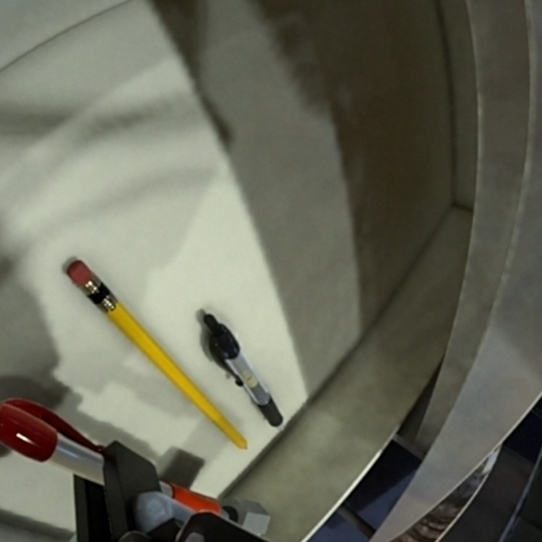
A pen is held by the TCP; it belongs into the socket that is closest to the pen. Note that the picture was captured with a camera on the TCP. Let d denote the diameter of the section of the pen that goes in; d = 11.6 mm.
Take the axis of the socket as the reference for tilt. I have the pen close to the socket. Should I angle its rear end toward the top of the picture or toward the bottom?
Bottom
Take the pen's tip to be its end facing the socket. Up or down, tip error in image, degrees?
Down 5.2°
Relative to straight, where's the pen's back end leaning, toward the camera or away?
It's leaning away from the camera.
